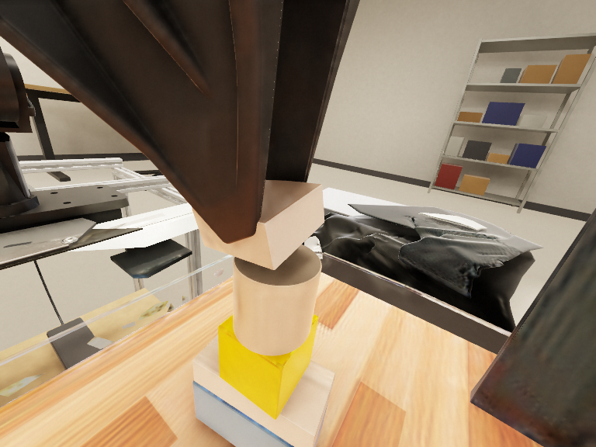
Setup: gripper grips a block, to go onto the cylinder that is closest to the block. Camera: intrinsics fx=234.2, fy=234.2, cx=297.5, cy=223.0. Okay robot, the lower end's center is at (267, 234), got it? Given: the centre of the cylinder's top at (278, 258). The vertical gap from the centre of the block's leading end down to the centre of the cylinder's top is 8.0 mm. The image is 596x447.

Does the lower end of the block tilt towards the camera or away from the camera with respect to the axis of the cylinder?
Away
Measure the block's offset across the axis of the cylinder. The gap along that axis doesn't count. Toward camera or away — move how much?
1.8 mm toward the camera.
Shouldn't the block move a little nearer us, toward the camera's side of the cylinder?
Yes
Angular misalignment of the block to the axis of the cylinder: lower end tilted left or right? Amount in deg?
Right, 13°
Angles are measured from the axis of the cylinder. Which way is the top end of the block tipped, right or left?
It's tipped left.
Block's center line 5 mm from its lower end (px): (264, 221)
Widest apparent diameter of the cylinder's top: 89 px
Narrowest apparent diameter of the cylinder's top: 47 px
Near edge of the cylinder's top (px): (277, 286)
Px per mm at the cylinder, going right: 2.9
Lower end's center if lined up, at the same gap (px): (280, 237)
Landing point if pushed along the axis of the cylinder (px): (265, 254)
